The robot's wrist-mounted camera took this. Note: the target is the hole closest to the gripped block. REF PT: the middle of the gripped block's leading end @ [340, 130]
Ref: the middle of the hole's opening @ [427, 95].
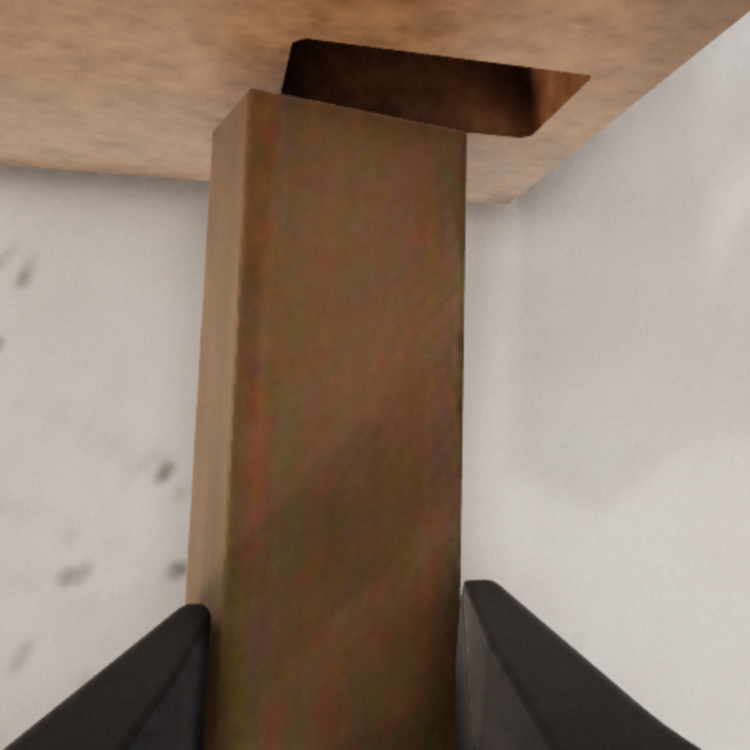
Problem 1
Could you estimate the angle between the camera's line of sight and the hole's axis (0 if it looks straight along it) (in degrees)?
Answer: 68.1°
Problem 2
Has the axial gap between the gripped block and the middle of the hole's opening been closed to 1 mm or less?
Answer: No
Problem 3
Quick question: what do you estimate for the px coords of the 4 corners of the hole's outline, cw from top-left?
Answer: [293, 36], [594, 75], [528, 138], [275, 112]
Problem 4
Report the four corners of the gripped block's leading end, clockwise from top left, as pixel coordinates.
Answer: [249, 85], [469, 131], [412, 164], [210, 129]
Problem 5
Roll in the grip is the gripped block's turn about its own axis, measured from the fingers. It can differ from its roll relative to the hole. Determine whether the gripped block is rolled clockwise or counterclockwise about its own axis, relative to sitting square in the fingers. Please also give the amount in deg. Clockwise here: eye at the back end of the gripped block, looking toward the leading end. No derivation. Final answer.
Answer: Clockwise, 23.4°
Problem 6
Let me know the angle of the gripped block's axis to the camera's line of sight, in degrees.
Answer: 70.1°
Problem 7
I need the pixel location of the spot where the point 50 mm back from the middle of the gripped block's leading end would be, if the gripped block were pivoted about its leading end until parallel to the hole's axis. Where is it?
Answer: [331, 651]
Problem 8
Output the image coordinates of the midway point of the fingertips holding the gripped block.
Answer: [338, 653]
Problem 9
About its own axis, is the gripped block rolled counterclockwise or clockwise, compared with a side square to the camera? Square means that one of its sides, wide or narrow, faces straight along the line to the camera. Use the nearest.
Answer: Clockwise
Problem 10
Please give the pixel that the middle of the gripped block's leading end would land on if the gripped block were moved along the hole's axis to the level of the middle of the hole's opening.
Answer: [341, 91]
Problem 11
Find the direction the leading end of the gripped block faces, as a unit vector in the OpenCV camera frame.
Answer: [-0.01, -0.99, 0.16]
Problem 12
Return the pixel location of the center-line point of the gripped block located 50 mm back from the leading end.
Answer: [331, 652]
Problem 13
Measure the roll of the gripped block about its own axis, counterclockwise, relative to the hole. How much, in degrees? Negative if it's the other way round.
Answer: -13.9
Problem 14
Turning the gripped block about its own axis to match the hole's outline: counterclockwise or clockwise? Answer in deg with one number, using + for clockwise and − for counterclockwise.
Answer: -13.9
